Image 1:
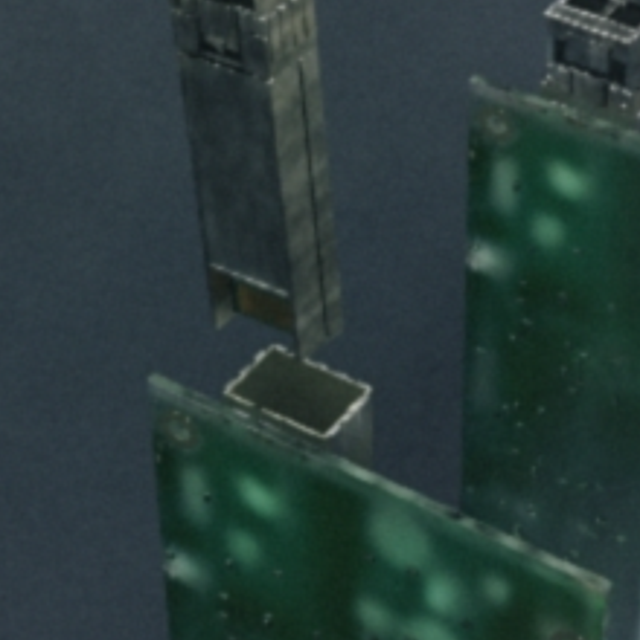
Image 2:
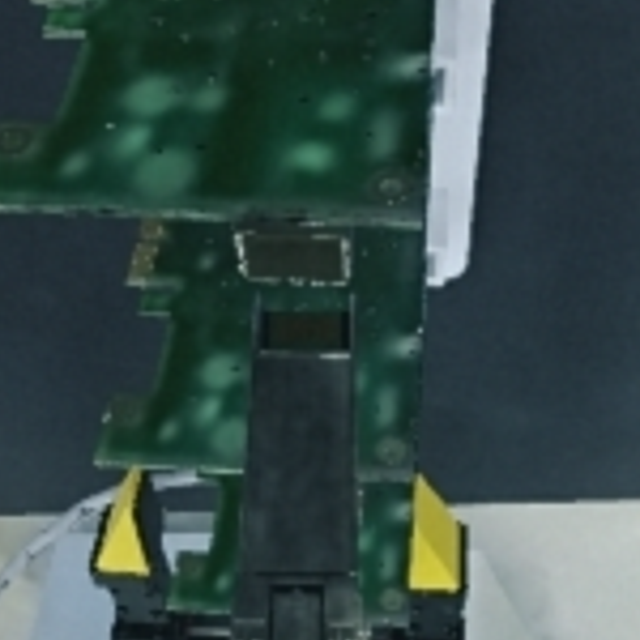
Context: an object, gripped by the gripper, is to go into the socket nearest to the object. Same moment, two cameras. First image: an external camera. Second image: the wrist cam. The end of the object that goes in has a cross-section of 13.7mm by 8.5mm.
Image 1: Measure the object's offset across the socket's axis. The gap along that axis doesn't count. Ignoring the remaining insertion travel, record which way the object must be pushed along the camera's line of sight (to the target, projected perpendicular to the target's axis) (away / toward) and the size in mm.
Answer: Toward, 1.8 mm
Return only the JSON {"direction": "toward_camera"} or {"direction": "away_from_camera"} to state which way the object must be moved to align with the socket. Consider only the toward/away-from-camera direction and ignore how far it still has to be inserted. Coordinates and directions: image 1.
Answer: {"direction": "toward_camera"}
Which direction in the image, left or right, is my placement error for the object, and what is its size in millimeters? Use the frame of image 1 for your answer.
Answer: Left, 2.0 mm
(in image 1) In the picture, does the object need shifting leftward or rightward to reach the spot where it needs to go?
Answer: It needs shifting rightward.
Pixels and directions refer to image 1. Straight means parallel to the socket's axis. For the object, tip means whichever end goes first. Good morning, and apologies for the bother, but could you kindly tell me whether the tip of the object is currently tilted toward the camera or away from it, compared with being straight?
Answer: Toward
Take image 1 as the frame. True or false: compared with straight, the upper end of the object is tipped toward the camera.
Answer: False
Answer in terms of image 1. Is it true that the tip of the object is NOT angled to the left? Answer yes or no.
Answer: yes
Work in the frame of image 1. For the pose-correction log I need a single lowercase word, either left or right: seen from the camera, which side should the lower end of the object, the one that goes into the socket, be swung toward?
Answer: left
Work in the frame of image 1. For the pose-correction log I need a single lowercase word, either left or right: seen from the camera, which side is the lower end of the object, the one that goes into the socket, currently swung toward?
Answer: right
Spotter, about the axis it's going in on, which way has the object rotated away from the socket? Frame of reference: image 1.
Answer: Clockwise
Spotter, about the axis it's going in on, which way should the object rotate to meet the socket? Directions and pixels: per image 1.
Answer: Counterclockwise
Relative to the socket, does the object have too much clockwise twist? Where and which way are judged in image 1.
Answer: Yes.
